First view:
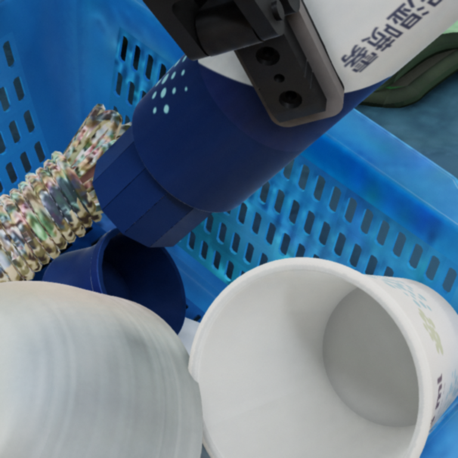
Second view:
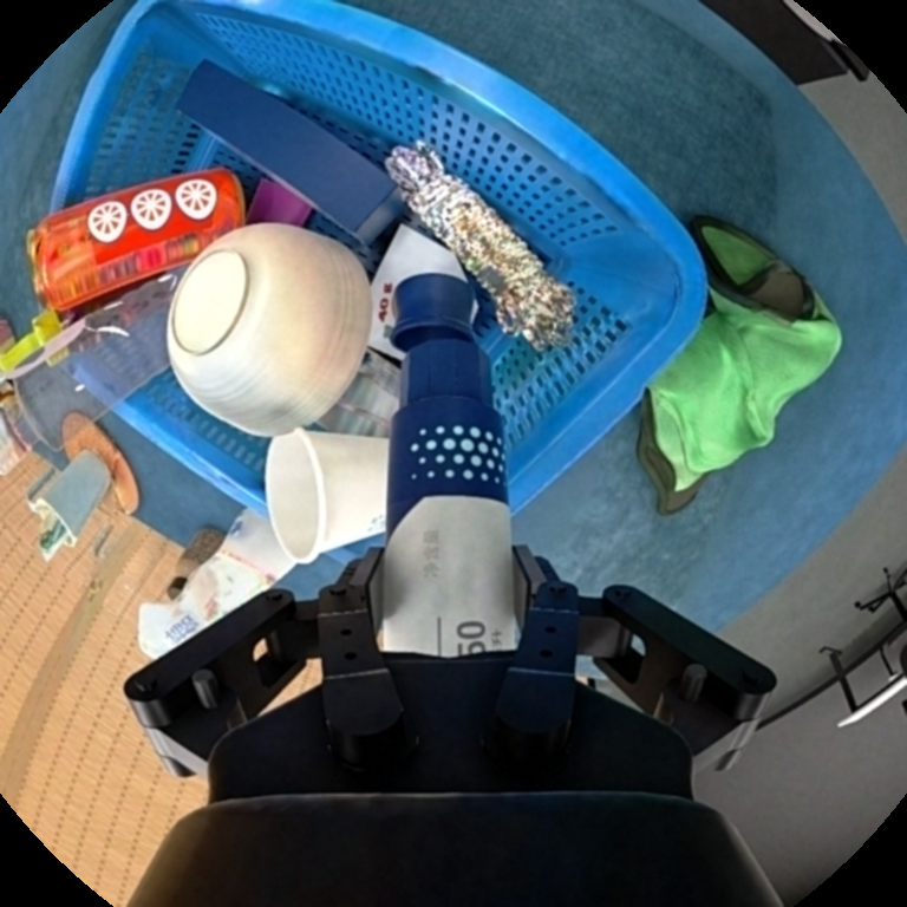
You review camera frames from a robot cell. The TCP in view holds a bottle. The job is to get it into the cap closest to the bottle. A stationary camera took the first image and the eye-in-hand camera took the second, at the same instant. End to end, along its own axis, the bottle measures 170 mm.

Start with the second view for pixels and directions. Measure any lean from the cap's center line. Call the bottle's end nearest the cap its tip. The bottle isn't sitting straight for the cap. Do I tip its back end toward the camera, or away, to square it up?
Away

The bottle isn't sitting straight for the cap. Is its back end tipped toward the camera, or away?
Toward

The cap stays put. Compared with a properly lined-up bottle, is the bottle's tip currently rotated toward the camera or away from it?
The tip is rotated 14° away from the camera.

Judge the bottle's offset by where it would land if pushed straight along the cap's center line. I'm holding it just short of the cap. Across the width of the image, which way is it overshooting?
To the right.

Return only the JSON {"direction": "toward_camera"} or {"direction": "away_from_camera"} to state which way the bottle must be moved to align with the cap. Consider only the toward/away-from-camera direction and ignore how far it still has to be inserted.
{"direction": "away_from_camera"}

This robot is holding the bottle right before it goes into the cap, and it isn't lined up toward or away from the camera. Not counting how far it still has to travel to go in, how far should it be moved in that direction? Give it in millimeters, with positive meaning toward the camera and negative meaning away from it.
-29.9 mm
